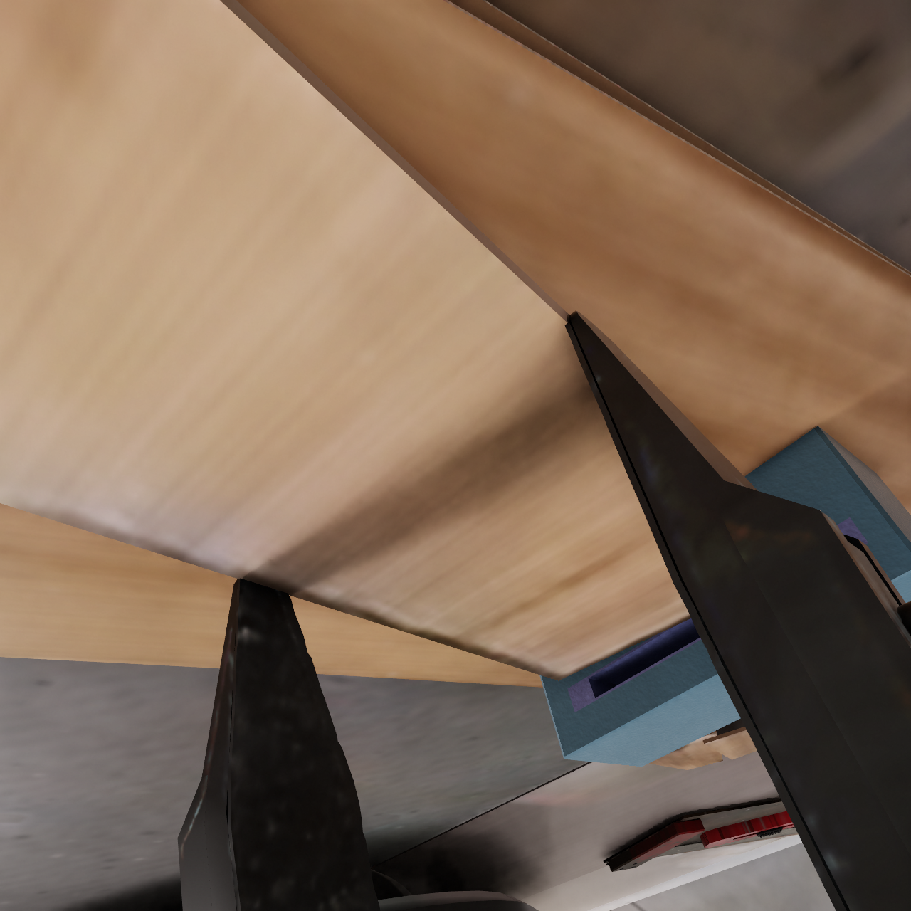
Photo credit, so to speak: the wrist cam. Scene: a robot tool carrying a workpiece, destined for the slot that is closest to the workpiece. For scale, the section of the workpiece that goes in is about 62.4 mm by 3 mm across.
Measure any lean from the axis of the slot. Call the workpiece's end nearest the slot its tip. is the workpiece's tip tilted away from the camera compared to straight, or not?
yes

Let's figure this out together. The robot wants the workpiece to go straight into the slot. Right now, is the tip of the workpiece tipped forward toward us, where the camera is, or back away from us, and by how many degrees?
Back away from us, 4.9 degrees.

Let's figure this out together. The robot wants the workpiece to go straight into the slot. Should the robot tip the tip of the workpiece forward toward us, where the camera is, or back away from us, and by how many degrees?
Forward toward us, 4.9 degrees.

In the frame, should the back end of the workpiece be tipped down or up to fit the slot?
down

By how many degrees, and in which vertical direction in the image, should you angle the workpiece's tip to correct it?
5.1° up

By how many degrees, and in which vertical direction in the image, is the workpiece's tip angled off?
5.1° down

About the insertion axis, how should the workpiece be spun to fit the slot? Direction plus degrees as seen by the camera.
CCW 2.6°

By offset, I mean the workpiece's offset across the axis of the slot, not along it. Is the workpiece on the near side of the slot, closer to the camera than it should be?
Yes

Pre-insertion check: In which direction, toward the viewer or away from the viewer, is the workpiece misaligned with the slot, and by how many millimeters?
Toward the viewer, 2.3 mm
